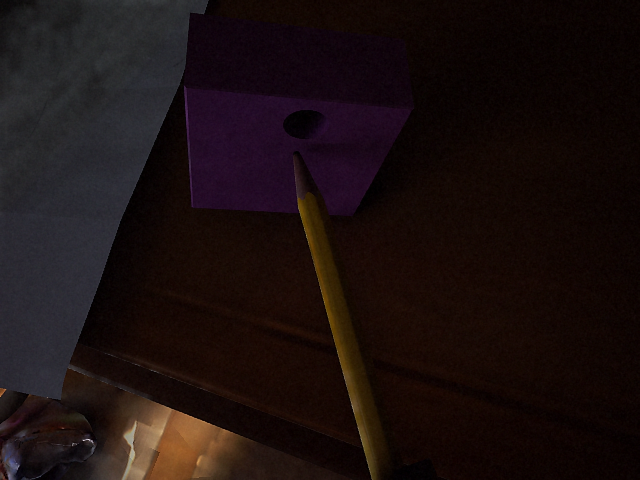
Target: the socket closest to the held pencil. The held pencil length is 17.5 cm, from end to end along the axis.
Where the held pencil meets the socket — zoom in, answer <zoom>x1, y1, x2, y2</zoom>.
<zoom>200, 60, 370, 230</zoom>
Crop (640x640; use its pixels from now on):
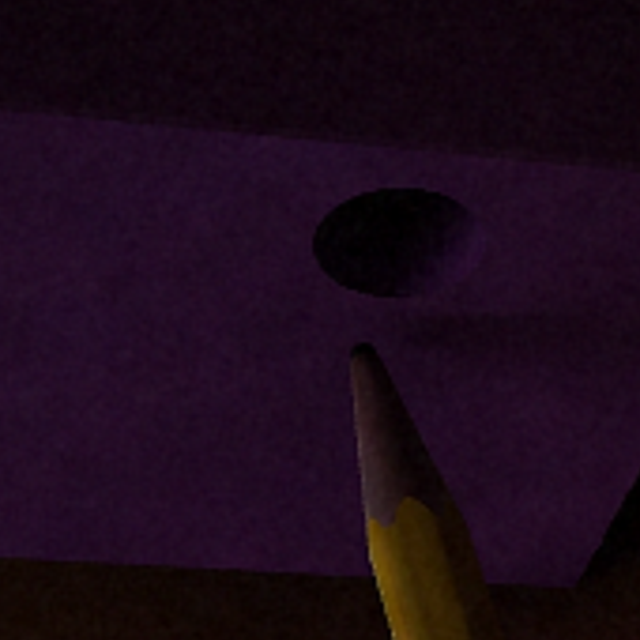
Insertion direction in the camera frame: [-0.04, -0.91, 0.41]
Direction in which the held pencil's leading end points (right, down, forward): [-0.24, -0.87, 0.43]
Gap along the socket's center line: 1.8 mm
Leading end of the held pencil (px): [360, 345]
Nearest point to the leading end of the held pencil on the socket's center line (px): [400, 267]
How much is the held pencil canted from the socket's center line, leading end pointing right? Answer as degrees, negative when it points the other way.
-12
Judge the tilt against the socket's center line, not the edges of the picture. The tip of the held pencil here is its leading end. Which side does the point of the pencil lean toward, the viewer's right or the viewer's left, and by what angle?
The viewer's left, 12°
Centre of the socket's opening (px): [399, 245]
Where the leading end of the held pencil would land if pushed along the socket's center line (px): [360, 324]
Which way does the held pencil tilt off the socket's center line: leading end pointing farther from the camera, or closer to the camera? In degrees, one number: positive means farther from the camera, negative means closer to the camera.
3
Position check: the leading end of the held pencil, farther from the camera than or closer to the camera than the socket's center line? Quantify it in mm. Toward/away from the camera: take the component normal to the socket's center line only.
Farther, 9.5 mm
